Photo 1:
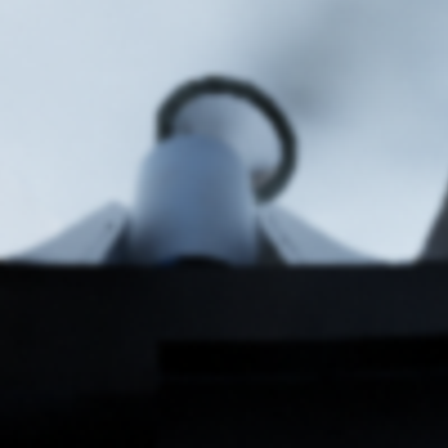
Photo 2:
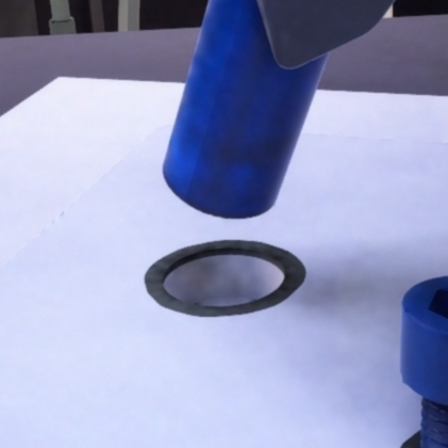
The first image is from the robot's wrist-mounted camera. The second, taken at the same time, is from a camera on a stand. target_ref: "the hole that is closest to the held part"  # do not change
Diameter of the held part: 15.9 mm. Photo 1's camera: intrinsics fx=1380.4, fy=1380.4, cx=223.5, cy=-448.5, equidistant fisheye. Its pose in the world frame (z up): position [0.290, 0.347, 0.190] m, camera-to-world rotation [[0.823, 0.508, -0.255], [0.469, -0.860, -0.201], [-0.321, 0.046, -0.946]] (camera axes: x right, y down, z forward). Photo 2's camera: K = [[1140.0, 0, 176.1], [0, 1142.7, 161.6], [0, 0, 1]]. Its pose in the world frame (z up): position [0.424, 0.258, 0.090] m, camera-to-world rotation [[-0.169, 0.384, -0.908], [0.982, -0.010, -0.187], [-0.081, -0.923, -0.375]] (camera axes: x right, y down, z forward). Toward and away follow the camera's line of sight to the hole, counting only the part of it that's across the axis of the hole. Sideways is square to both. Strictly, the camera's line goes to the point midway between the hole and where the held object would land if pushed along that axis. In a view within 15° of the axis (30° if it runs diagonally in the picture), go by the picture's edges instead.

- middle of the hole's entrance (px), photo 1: (224, 145)
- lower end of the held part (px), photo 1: (192, 186)
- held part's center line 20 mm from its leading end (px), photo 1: (192, 233)
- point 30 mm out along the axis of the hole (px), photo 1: (149, 243)
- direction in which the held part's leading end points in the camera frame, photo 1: [-0.02, 0.15, 0.99]
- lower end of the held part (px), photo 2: (219, 182)
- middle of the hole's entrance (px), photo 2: (223, 275)
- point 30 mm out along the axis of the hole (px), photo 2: (208, 69)
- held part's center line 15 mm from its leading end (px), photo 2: (248, 90)
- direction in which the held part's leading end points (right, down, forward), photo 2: [-0.23, 0.78, 0.58]
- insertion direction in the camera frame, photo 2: [0.08, 0.92, 0.38]
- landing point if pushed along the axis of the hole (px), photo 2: (226, 275)
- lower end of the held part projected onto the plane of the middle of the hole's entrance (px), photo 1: (225, 143)
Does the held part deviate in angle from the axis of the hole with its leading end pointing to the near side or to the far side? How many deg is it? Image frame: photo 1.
far side, 21°
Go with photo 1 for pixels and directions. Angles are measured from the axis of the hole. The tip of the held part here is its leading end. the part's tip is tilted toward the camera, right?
no
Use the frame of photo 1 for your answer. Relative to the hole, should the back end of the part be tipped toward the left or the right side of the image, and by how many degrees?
Toward the left side, 10 degrees
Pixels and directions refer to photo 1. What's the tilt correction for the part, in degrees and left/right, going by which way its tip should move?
10° right
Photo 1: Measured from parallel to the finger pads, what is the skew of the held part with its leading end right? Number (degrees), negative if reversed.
0
